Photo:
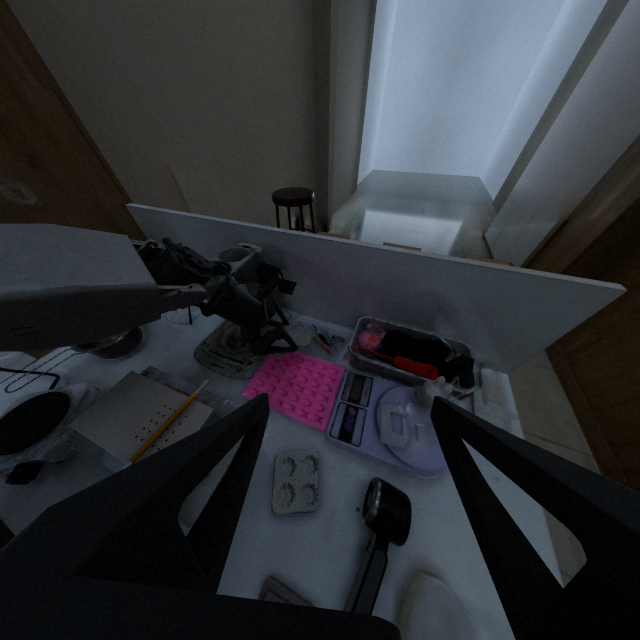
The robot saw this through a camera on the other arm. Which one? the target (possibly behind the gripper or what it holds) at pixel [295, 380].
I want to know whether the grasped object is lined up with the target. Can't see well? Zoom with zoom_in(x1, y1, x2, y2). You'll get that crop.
zoom_in(200, 280, 400, 480)
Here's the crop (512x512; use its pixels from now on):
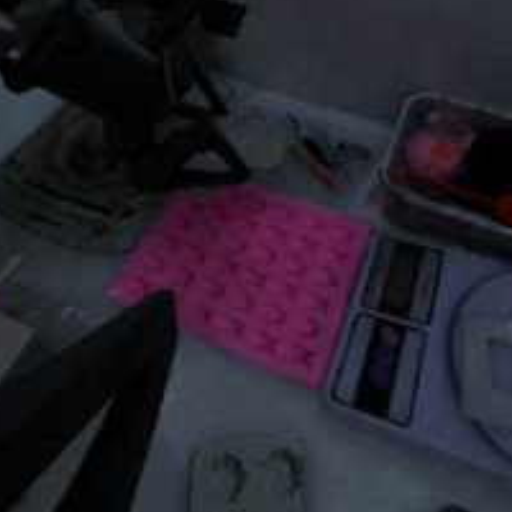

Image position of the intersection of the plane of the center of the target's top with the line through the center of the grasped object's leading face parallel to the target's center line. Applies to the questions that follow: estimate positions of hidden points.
(239, 203)

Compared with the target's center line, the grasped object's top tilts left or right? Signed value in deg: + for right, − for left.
-1.3

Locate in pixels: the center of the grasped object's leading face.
(229, 153)

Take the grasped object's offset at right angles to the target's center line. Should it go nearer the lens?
Yes

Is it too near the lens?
No

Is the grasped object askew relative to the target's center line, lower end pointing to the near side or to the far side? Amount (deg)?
8.6° to the near side

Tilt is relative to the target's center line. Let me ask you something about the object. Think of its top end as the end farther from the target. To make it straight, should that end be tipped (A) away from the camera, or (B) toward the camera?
B

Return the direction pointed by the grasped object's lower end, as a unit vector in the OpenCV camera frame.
[0.07, 0.77, 0.63]

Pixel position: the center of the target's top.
(244, 258)

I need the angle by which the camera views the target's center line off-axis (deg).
26.3

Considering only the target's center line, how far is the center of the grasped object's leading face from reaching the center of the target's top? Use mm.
Hard to tell from this far: roughly 46 to 93 mm. A closer look would help.
